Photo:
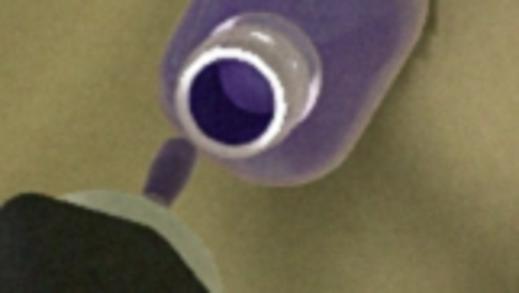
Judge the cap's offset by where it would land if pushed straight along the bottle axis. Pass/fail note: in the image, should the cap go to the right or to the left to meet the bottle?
To the right

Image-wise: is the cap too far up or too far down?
Too far down

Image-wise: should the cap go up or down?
Up

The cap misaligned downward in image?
Yes

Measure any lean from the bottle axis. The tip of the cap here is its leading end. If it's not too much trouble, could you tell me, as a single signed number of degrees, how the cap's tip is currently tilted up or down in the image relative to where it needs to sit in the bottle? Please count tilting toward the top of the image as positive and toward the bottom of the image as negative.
+6°

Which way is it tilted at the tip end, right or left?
left

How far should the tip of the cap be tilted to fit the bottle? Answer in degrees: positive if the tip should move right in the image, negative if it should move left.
+5°
